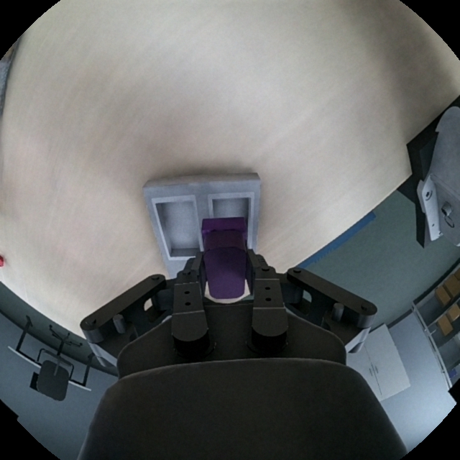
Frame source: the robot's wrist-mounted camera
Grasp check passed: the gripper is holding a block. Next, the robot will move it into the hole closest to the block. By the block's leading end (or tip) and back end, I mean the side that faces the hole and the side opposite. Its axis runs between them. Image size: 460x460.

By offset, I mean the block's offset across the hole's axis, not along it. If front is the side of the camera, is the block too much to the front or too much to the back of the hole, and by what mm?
Too much to the back, 2.5 mm.
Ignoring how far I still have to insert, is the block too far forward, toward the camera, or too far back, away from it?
It's too far back.
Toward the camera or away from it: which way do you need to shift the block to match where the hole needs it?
Toward
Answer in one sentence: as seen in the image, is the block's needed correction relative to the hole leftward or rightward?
Its needed correction is rightward.
